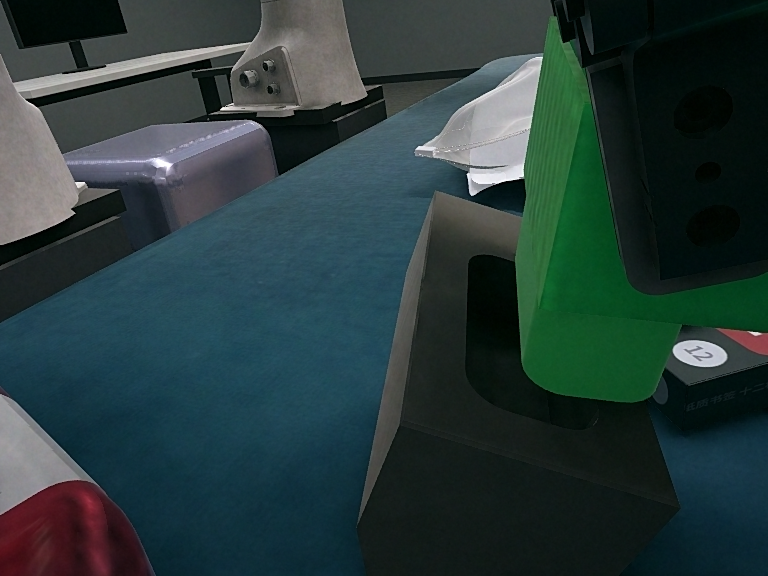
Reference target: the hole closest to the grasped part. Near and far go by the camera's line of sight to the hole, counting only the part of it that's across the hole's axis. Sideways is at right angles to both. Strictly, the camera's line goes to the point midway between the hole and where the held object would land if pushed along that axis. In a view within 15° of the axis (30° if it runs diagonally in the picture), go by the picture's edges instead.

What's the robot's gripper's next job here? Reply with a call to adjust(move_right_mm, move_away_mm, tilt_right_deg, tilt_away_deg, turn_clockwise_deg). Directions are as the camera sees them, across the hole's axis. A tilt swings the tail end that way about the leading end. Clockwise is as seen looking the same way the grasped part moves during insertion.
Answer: adjust(-8.5, -9.6, 12, 7, 0)
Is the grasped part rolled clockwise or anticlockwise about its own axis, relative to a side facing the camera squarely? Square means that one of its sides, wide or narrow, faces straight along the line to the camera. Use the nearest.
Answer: anticlockwise
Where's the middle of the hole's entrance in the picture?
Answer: (525, 327)
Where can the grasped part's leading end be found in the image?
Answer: (576, 311)
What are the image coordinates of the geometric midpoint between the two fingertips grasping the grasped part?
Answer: (652, 175)
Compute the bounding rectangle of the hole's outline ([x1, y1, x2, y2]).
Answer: [465, 254, 598, 427]
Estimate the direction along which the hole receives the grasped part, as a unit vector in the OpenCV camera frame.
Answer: [-0.26, 0.79, 0.56]
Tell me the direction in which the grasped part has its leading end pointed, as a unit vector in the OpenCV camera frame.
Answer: [-0.02, 0.81, 0.58]
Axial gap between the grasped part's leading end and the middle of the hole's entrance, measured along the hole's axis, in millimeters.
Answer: 5 mm
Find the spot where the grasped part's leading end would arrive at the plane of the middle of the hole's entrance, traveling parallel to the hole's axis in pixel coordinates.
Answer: (567, 326)
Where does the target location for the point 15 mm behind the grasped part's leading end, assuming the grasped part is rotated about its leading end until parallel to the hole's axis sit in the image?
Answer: (605, 261)
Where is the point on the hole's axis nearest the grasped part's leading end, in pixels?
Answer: (533, 312)
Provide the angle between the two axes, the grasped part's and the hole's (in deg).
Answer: 14
